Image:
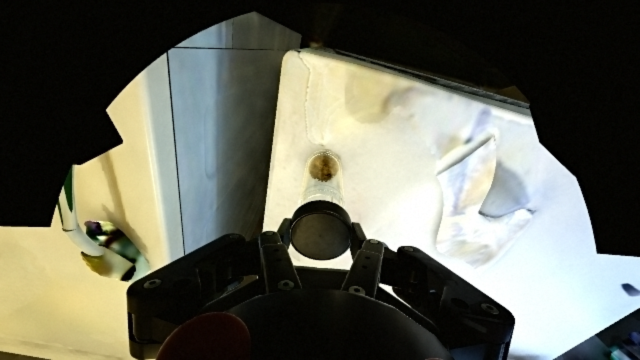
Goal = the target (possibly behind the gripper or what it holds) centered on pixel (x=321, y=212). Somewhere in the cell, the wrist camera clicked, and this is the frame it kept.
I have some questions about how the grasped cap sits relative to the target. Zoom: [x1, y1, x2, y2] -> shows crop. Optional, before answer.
[250, 160, 370, 280]
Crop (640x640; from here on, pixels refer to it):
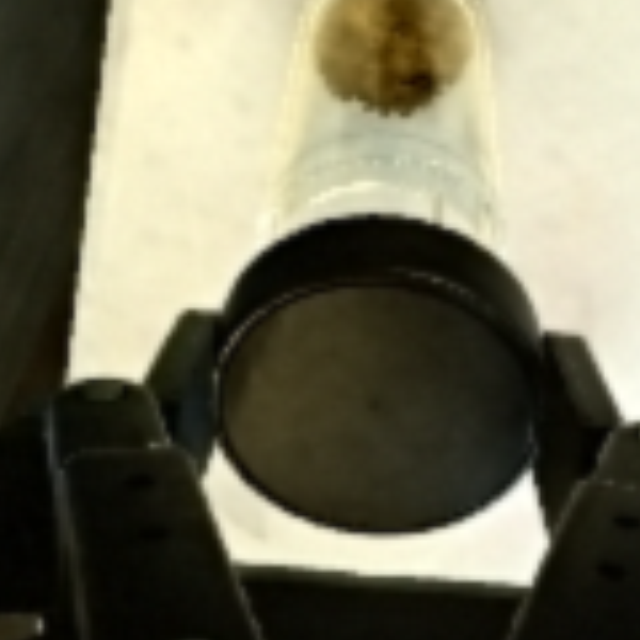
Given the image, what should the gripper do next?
Swing the grasped cap's rear end 3 deg away from the camera, pivoting on its leading end. Shift the grasped cap 0.0114 m away from the camera. Then slide it straight on.
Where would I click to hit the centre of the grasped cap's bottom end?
[379, 350]
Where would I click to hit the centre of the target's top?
[379, 281]
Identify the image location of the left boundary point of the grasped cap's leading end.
[217, 337]
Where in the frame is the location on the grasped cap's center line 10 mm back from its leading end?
[377, 393]
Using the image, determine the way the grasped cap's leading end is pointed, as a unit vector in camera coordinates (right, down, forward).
[0.04, -0.45, 0.89]
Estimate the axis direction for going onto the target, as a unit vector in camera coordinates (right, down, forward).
[0.06, -0.49, 0.87]
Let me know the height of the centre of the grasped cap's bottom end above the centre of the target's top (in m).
0.0317 m
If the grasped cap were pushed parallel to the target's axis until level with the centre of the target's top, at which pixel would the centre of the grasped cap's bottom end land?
[388, 230]
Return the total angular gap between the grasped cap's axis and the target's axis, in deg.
3 deg
